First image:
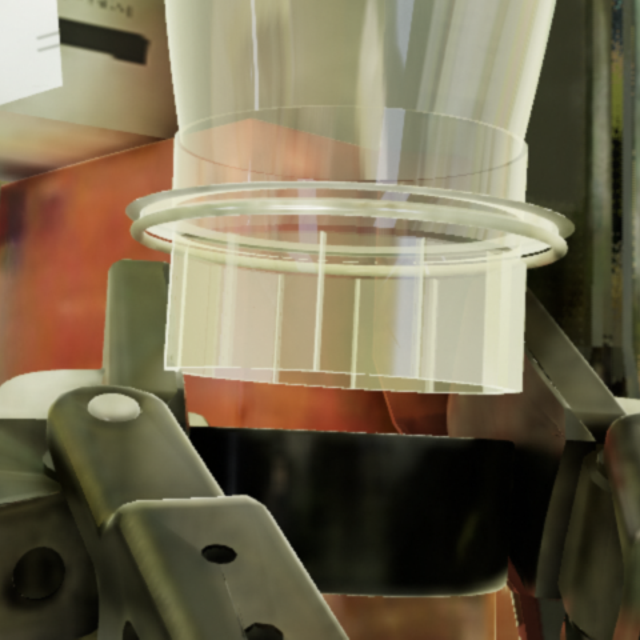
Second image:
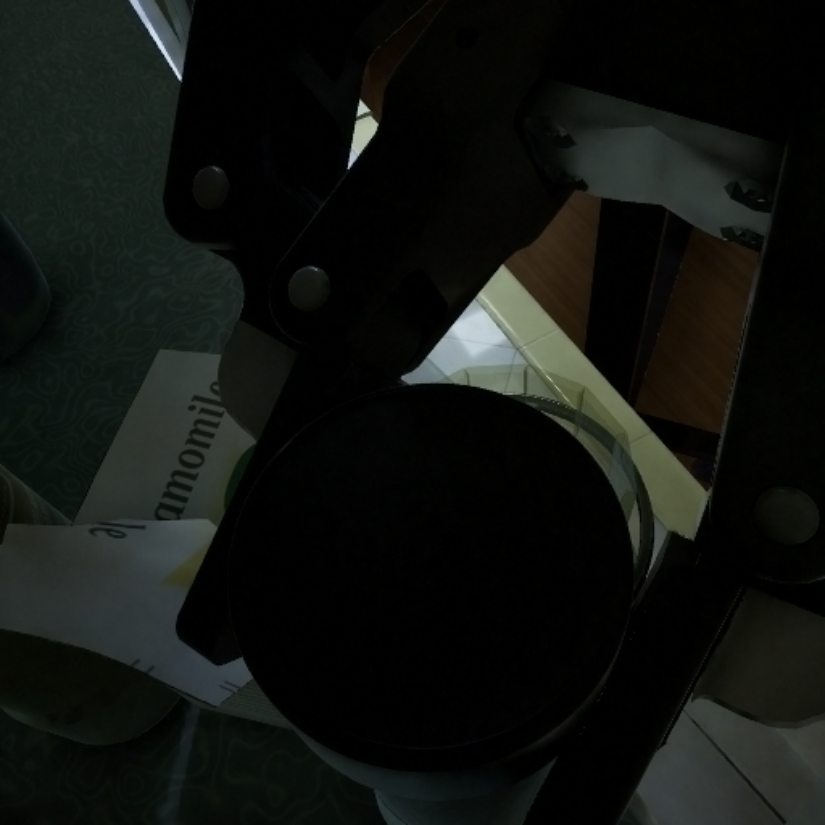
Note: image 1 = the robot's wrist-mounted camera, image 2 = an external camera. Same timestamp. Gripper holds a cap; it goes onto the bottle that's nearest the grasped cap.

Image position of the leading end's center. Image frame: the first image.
[328, 432]
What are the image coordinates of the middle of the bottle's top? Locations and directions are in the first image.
[335, 381]
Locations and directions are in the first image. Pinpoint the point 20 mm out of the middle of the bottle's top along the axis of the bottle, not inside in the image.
[324, 588]
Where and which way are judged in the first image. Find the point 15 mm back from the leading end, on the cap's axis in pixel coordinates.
[324, 567]
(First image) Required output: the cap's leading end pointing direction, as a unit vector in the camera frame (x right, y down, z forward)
[0.05, -0.99, 0.13]
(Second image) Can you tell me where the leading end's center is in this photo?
[436, 600]
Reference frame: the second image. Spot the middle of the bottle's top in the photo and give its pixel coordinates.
[501, 466]
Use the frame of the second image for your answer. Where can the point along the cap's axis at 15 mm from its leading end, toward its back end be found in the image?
[425, 549]
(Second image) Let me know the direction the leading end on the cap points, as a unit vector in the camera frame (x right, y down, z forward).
[0.10, 0.54, 0.83]
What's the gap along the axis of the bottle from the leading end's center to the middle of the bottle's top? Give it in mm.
5 mm
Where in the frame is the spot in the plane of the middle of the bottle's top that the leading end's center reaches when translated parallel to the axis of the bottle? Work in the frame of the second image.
[440, 613]
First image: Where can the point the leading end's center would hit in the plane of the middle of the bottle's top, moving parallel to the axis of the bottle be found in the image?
[330, 389]
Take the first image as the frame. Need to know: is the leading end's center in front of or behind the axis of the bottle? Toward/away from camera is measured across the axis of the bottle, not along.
Behind
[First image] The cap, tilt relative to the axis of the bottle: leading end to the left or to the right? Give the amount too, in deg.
Left, 1 degree
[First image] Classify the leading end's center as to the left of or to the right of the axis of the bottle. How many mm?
0 mm
